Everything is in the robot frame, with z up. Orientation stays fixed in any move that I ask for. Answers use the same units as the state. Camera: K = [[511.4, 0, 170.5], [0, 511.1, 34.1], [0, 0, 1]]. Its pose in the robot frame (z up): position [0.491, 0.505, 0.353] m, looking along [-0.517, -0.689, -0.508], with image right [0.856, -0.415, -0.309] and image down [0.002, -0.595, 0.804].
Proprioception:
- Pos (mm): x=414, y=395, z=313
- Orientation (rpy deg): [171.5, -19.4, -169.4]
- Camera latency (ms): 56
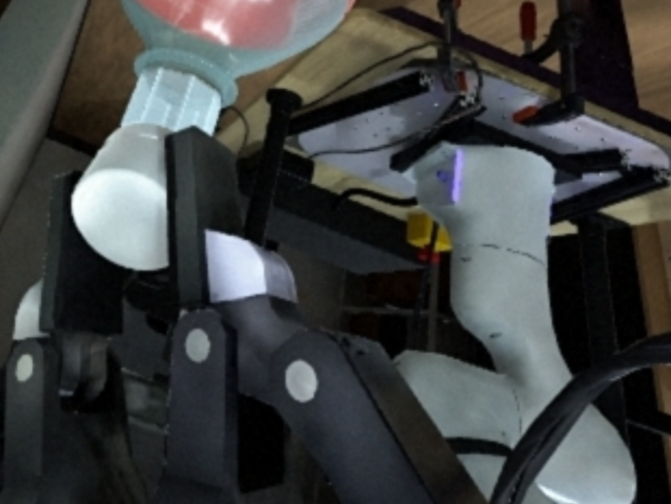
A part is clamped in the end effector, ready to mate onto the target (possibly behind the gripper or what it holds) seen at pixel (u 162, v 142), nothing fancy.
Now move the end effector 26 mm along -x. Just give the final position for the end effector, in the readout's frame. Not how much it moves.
x=388, y=395, z=313
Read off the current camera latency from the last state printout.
56 ms
